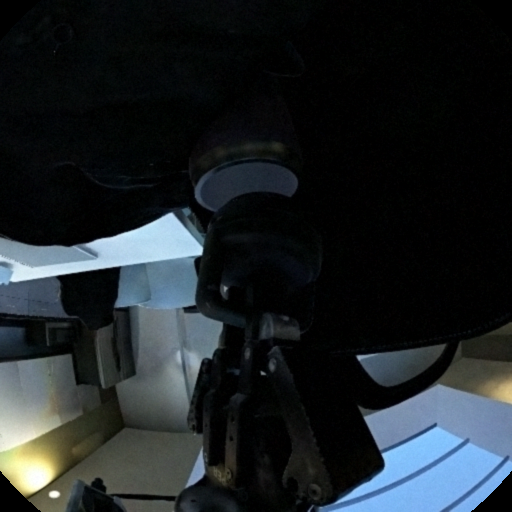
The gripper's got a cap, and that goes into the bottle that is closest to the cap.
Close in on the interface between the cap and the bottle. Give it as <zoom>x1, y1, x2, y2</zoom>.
<zoom>170, 110, 350, 290</zoom>
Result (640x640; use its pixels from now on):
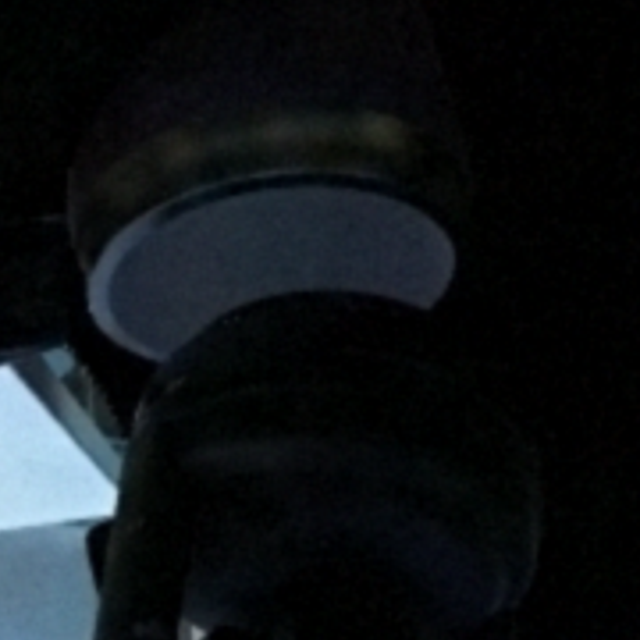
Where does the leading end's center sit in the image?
[339, 425]
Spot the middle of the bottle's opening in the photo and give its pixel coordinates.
[282, 291]
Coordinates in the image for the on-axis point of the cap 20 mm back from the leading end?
[330, 508]
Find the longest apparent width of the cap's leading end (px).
350
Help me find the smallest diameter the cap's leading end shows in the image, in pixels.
231
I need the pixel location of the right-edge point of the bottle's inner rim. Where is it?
[454, 269]
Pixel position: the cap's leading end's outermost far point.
[338, 522]
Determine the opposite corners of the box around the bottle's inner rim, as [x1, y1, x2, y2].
[106, 185, 454, 365]
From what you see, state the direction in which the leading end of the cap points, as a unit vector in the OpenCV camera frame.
[0.10, -0.83, 0.55]
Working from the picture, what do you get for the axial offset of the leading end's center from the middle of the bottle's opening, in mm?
28
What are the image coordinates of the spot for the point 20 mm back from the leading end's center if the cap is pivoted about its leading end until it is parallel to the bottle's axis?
[353, 522]
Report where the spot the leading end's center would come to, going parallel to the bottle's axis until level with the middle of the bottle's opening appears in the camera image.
[320, 303]
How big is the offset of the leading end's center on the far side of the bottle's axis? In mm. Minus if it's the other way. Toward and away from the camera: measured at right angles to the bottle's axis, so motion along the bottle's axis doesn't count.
7
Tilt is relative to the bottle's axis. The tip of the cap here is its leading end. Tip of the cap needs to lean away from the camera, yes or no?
No
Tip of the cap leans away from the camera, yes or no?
Yes
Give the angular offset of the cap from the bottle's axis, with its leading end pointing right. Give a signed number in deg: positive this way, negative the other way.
11
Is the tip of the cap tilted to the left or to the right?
The tip is tilted to the right.
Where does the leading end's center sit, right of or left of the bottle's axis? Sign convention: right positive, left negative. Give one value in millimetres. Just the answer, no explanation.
7
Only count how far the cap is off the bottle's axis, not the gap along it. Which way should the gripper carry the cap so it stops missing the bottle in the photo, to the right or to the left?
It should carry it to the left.
